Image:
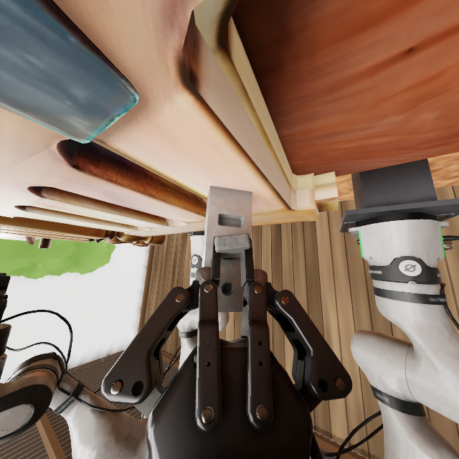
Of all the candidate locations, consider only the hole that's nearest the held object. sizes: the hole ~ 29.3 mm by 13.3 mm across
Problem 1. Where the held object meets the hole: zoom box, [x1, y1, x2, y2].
[180, 210, 280, 310]
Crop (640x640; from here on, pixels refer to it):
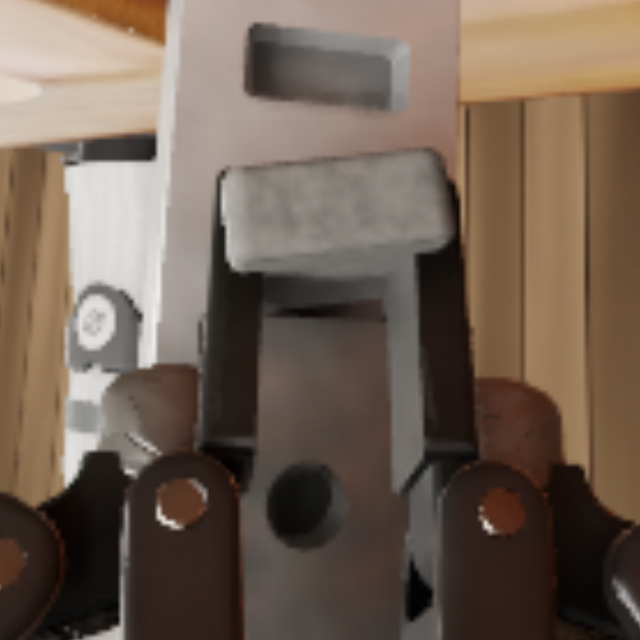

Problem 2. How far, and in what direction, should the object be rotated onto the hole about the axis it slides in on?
9 degrees clockwise

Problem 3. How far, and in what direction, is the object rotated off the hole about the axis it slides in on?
9 degrees counterclockwise

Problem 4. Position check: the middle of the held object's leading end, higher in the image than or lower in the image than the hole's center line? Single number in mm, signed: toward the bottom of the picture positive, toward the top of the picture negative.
-0.8

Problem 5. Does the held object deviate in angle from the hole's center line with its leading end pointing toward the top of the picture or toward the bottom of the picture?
down

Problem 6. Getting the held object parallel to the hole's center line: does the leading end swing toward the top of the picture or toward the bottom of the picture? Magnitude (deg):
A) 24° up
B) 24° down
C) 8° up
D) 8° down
C

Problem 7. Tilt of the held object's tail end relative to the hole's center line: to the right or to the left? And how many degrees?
7° left

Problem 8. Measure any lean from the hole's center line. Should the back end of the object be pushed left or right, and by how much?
Right, 7°

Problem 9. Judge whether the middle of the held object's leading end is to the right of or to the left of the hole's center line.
left

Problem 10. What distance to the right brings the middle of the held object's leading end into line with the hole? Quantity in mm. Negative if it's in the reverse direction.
2.6
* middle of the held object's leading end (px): (311, 270)
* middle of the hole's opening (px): (318, 277)
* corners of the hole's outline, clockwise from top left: (233, 231), (403, 243), (401, 322), (228, 313)
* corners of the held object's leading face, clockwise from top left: (222, 243), (389, 225), (401, 297), (230, 317)
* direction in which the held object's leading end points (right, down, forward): [-0.09, 0.34, 0.94]
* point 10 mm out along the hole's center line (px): (332, 274)
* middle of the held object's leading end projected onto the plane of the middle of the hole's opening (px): (302, 272)
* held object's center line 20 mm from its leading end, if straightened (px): (342, 262)
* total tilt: 11°
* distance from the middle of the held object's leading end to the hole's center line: 2.7 mm
